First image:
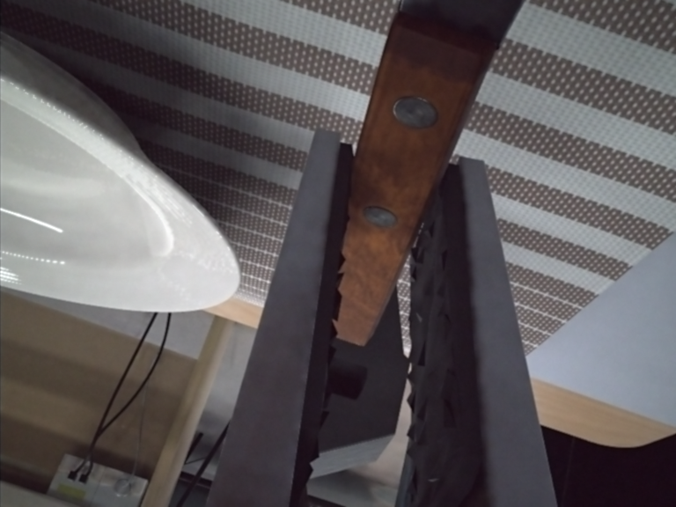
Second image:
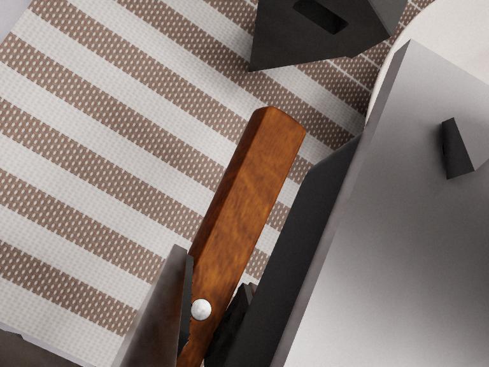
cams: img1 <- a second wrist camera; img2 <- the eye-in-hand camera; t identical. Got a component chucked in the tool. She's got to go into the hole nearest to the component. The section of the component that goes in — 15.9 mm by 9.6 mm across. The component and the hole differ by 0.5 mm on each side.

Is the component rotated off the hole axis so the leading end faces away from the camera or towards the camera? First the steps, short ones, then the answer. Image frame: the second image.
If it were straight, the component would be seen about 70° from end-on
It's seen about 67° from end-on
Its rear end leans 70 - 67 = 3° towards the camera, so its leading end points away from the camera
=> Away
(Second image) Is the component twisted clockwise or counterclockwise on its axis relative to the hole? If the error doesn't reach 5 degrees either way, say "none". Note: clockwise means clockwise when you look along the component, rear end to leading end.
none
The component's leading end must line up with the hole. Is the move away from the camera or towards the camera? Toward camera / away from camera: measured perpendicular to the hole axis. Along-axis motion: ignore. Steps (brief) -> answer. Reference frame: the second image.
The second image: leading end at x=281, y=116, hole at x=319, y=15
The first image: leading end at x=344, y=322, hole at x=337, y=376
Let g be the gap along the axis, d the offset away from the second image's camera, and s the offset to the right in the second image
s ≈ 2.4 mm
In the second image it looks 30.7 mm out along the axis: 0.86 g + 0.51 d = 30.7
In the first image it looks 13.0 mm out along the axis: 0.36 g + 0.88 d - 0.31 s = 13.0
Solving: g = 34.9 mm, d = 1.3 mm
=> Towards
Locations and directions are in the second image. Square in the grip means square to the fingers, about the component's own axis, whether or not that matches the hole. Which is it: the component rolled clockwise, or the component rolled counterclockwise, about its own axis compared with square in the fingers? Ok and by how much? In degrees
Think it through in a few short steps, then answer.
Across its leading end, its midline runs from x=260, y=103 to x=301, y=129
Square in the fingers, that would run from x=259, y=105 to x=303, y=128
So it's rolled about 11° clockwise
=> Clockwise, 11 degrees
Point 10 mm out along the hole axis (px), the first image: x=341, y=364
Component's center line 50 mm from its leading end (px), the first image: x=378, y=224
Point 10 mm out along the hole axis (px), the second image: x=307, y=42
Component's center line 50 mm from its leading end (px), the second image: x=211, y=269
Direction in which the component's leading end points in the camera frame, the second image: [0.41, -0.88, 0.25]
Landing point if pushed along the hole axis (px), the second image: x=325, y=21
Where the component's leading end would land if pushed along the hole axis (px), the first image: x=329, y=371
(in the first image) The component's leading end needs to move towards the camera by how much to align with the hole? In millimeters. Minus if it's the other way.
0.8
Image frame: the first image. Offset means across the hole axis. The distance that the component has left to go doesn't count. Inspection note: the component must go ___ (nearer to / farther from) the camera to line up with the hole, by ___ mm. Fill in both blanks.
Nearer to, 0.8 mm
